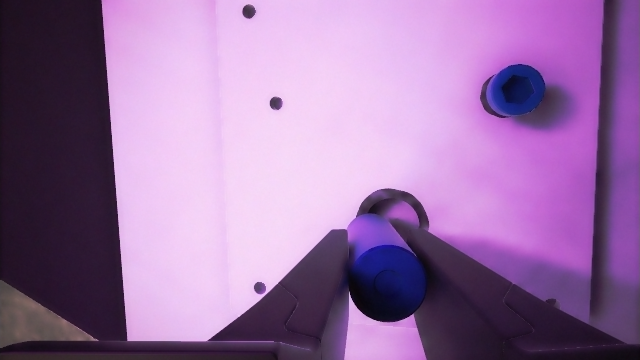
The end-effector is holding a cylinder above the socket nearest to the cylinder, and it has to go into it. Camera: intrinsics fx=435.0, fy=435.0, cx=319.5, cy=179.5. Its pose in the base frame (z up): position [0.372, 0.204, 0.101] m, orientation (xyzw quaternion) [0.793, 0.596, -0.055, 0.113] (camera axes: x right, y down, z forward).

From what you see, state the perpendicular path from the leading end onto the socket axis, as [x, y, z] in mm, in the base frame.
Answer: [-2.1, 7.4, 0.0]

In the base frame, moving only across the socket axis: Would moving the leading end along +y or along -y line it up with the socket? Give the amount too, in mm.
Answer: +y, 7.4 mm

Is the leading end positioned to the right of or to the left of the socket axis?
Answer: left

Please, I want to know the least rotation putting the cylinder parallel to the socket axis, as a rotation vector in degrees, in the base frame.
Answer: [11, 1, 0]

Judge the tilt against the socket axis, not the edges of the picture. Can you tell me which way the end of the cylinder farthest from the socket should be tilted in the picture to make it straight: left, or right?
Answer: Left

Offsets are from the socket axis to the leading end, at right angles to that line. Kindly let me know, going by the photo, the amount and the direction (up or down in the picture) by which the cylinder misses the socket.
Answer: Down, 4.2 mm

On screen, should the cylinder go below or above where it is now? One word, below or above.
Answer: above

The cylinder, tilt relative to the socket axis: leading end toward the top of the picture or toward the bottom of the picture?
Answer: down
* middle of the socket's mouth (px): [391, 224]
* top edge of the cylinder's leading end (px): [370, 213]
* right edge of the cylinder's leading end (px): [395, 238]
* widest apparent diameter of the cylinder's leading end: 51 px
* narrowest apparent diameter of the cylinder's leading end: 50 px
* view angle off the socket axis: 13 deg
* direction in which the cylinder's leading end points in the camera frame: [0.04, -0.05, 1.00]
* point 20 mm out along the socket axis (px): [386, 241]
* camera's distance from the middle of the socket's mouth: 13.7 cm

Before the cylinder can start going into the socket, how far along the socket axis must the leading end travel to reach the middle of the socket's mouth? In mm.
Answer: Unclear when looking along the axis: probably 0 to 8 mm. A side view would help.
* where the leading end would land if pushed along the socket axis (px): [370, 237]
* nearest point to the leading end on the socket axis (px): [391, 226]
